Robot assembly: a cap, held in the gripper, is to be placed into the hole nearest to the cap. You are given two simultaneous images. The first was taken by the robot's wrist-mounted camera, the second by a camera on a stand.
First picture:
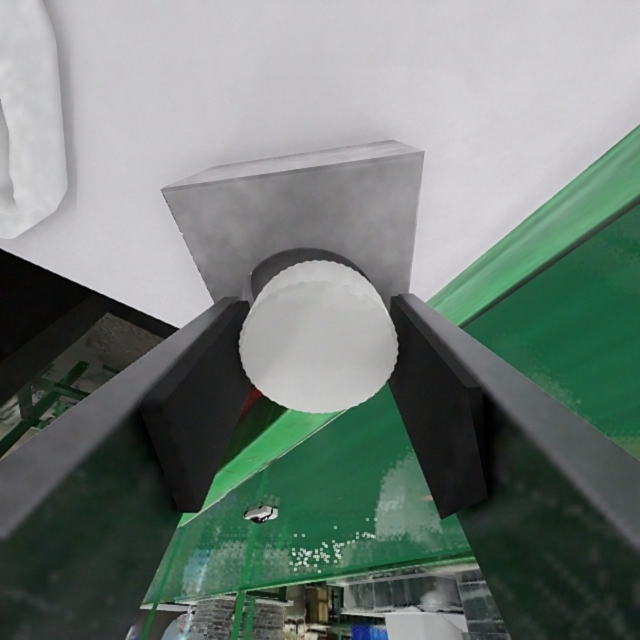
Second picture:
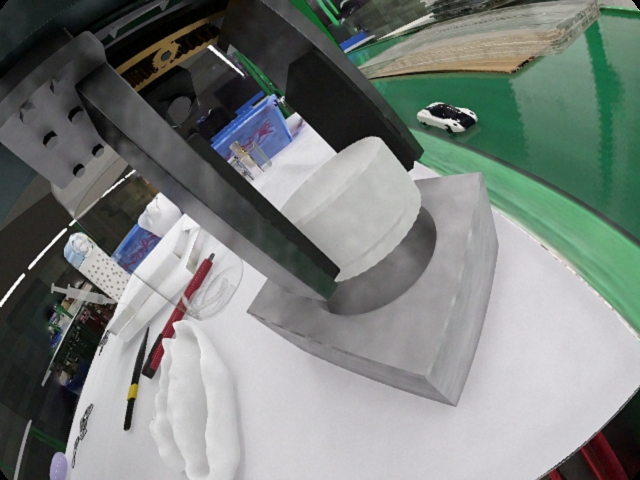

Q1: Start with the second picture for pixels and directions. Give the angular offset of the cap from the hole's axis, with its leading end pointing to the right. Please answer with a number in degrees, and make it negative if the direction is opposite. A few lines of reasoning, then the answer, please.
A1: Leading end at (363, 228)
10 mm back along its center line: (341, 203)
If it were straight, that would be at (345, 203)
The difference has a component of 3.3 px to the left
At about 3.71 px/mm, that's 3.3 / 3.71 = 0.9 mm
Its back end leans asin(0.9 / 10) = 5° that way, so its leading end points to the right
Answer: +5

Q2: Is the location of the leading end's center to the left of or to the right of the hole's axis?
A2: Right

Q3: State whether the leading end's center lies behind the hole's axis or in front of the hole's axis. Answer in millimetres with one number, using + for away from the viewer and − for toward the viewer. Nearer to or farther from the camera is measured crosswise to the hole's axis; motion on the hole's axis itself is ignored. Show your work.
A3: The second picture: leading end at (363, 228), hole at (366, 250)
The first picture: leading end at (319, 322), hole at (309, 311)
Let g be the gap along the axis, d the offset away from the second picture's camera, and s the offset to the right in the second picture
s ≈ 3.0 mm
In the second picture it looks 5.3 mm out along the axis: 0.77 g + 0.63 d - 0.02 s = 5.3
In the first picture it looks 3.0 mm out along the axis: 0.6 g - 0.72 d + 0.35 s = 3.0
Solving: g = 5.5 mm, d = 1.8 mm
Answer: +1.8

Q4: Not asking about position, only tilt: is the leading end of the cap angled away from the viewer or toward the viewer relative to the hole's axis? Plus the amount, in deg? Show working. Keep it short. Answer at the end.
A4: If it were straight, the cap would be seen about 55° from end-on
It's seen about 65° from end-on
Its back end leans 65 - 55 = 10° away from the viewer, so its leading end points toward the viewer
Answer: Toward, 10°
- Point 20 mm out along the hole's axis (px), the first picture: (303, 357)
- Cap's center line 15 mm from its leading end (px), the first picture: (318, 350)
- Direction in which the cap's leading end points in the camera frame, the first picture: [0.01, -0.46, 0.89]
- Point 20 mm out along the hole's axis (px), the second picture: (328, 200)
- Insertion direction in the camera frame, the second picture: [0.56, 0.64, 0.52]
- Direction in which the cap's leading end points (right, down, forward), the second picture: [0.66, 0.67, 0.34]
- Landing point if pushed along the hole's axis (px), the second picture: (372, 241)
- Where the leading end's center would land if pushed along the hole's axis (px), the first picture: (319, 311)
